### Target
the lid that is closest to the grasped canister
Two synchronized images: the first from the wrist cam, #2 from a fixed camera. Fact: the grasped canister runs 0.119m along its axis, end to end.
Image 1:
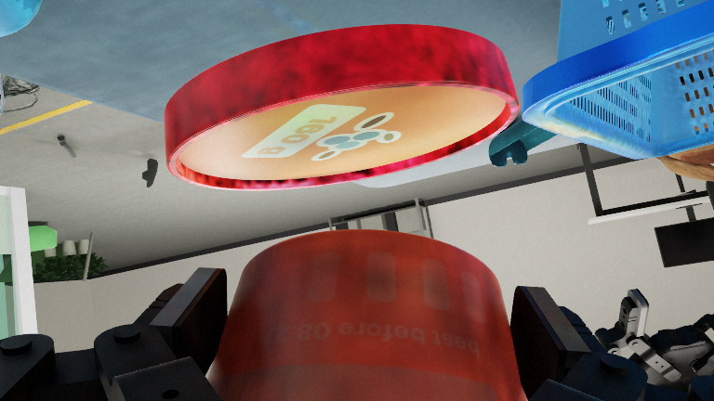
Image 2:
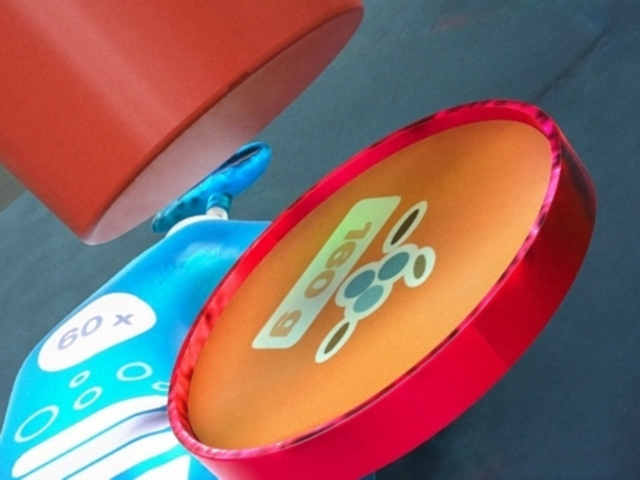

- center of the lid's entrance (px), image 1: (346, 150)
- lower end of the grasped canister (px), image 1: (369, 293)
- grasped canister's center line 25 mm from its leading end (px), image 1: (366, 369)
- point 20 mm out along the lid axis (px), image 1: (356, 208)
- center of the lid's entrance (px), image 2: (357, 271)
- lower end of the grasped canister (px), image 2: (228, 128)
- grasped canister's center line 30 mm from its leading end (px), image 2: (143, 29)
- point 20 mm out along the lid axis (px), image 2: (306, 212)
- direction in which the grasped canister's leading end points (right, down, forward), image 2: [0.65, 0.76, -0.08]
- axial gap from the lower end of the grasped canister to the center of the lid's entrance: 48.4 mm
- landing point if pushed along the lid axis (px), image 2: (355, 274)
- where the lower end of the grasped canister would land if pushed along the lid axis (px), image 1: (344, 151)
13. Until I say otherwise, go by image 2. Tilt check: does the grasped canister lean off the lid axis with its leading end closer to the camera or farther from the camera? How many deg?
closer, 28.6°
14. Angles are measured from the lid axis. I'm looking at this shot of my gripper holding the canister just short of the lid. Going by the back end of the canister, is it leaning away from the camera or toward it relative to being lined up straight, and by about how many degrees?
Away from the camera, 28.6°
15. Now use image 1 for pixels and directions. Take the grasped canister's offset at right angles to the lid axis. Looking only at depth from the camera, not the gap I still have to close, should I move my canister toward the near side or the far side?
Toward the near side.
